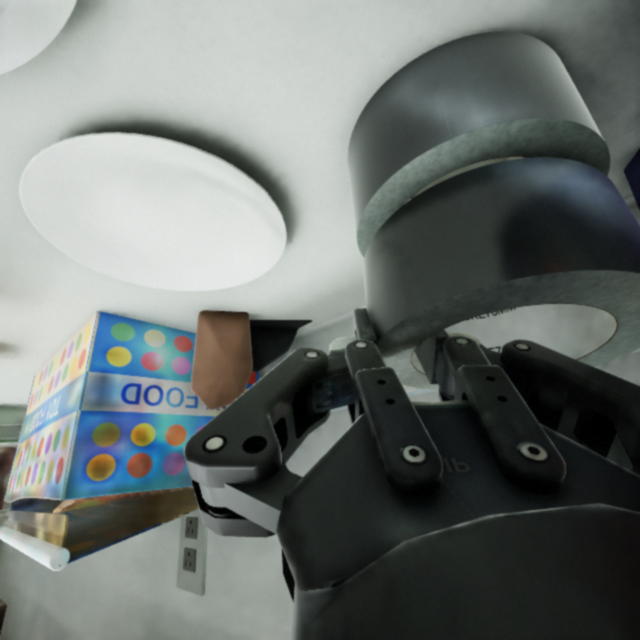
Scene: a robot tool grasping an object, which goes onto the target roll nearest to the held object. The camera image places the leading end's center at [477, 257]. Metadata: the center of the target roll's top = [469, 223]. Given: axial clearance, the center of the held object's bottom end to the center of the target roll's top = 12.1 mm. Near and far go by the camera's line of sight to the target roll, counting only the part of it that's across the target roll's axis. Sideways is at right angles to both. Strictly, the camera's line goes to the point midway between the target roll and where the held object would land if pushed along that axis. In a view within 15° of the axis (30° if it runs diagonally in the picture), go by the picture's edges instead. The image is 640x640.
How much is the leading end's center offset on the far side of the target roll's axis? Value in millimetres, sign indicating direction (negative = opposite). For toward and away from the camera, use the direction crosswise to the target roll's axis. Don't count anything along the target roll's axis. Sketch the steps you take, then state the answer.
Leading end at [477, 257], target roll at [469, 223]
Gap along the axis ≈ 12.1 mm
Pushed straight on, it lands at [471, 237]
Its miss has a component of 14.3 px away from the camera
Scale that way ≈ 1.06 px/mm
Offset = 14.3 / 1.06 = 13.5 mm
=> 13.5
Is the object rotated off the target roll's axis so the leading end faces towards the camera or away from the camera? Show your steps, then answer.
If it were straight, the object would be seen about 62° from end-on
It's seen about 55° from end-on
Its tail end leans 62 - 55 = 7° towards the camera, so its leading end points away from the camera
=> away
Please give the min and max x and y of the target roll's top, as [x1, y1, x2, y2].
[357, 118, 610, 279]
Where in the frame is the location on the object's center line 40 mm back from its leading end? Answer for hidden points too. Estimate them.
[497, 328]
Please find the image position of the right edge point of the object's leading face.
[618, 213]
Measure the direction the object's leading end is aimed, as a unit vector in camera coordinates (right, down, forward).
[0.00, -0.87, 0.48]
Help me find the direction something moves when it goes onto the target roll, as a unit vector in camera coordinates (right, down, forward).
[-0.07, -0.92, 0.38]
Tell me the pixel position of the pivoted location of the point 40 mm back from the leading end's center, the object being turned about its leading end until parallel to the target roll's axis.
[498, 332]
